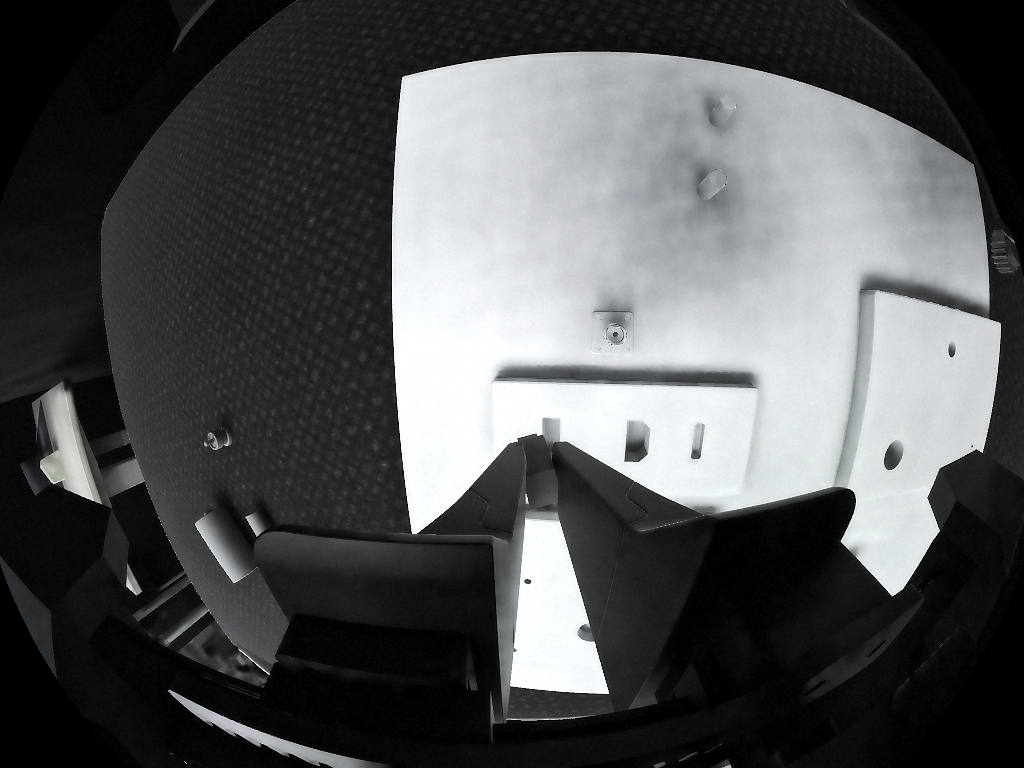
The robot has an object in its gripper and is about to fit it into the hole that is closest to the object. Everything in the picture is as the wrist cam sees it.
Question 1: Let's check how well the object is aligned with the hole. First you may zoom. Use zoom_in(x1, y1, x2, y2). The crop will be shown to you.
zoom_in(450, 350, 610, 510)
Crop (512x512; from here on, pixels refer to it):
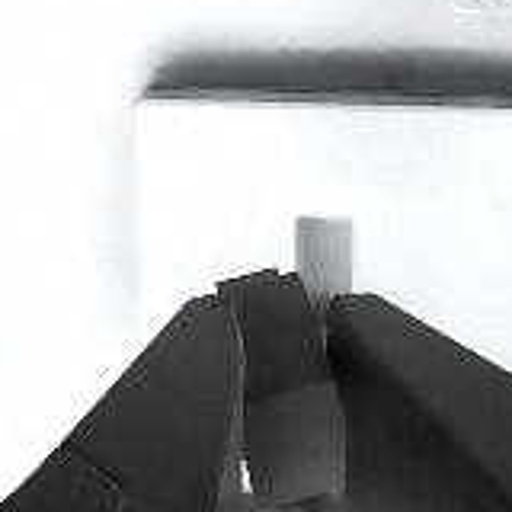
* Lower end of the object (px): x=266, y=357
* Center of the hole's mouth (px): x=323, y=286
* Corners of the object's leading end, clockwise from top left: x=214, y=282, x=276, y=266, x=317, y=428, x=257, y=444
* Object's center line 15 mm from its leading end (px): x=282, y=404
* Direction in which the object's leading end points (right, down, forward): [-0.04, -0.09, 1.00]
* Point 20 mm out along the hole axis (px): x=308, y=342
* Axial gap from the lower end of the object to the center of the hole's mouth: 36.2 mm
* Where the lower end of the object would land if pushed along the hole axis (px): x=303, y=252
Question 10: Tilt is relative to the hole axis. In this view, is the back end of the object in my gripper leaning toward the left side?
No
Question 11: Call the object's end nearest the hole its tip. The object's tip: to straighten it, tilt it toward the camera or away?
Toward, by 9°.
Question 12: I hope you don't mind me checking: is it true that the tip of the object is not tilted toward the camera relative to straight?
Yes
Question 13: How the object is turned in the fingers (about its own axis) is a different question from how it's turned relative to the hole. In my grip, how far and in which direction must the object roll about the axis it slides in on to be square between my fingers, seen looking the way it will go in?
14° clockwise
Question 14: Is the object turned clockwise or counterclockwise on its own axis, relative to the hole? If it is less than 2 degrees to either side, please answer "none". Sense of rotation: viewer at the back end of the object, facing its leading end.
Counterclockwise
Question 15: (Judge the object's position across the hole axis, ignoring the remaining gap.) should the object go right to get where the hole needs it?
yes
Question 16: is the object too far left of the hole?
yes
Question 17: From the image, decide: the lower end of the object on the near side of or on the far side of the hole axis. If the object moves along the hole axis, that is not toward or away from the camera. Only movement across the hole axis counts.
Near side
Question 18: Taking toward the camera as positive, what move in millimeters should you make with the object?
-3.8 mm
